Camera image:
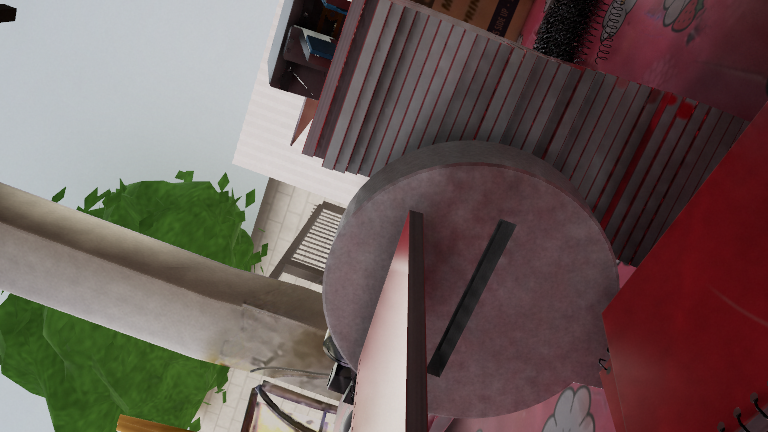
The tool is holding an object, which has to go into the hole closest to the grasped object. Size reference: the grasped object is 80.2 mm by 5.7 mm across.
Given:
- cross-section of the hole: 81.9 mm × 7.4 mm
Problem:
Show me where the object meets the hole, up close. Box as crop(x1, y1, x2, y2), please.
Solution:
crop(190, 52, 570, 432)
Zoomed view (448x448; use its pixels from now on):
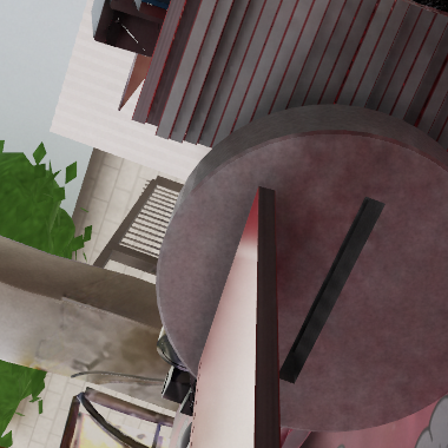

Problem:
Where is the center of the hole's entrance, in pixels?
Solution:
[327, 295]

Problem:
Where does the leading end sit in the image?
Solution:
[234, 283]

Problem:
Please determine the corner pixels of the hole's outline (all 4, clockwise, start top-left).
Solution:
[365, 196], [385, 203], [294, 383], [276, 377]

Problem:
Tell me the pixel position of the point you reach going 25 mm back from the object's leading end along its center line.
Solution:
[231, 329]

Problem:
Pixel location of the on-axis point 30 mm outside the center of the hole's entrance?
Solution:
[332, 343]

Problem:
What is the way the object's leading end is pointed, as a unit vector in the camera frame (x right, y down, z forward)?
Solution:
[0.04, -0.49, 0.87]

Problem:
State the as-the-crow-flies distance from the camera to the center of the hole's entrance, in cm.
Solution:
27.2 cm

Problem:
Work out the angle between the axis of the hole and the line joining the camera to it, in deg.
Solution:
31.2

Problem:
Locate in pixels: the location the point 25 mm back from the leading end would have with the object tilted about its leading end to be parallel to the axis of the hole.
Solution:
[229, 322]

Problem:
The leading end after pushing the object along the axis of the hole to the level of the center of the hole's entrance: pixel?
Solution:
[235, 274]

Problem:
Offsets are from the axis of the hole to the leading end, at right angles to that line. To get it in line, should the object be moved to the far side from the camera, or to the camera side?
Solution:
To the far side from the camera, 8.2 mm.

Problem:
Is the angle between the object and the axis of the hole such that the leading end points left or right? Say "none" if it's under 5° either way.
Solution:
none

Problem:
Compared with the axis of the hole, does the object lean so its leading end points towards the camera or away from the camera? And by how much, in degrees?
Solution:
6.2° towards

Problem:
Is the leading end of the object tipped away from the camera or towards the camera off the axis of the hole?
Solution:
Towards

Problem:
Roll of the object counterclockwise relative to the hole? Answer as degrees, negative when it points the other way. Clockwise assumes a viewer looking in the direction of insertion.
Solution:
4.6

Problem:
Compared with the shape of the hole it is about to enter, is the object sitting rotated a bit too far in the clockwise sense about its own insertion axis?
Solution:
No
